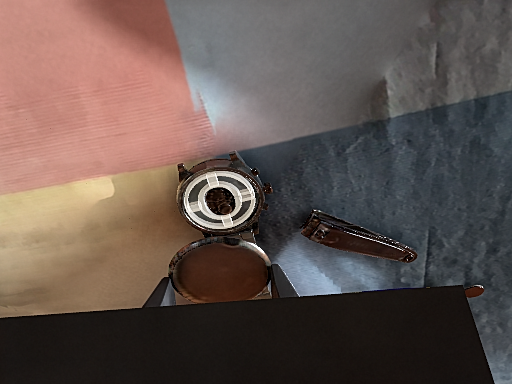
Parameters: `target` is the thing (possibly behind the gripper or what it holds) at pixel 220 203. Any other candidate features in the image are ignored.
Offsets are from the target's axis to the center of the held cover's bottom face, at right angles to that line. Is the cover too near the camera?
Yes
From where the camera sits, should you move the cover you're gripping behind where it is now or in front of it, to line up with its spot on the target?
Behind
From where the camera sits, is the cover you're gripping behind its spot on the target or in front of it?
In front
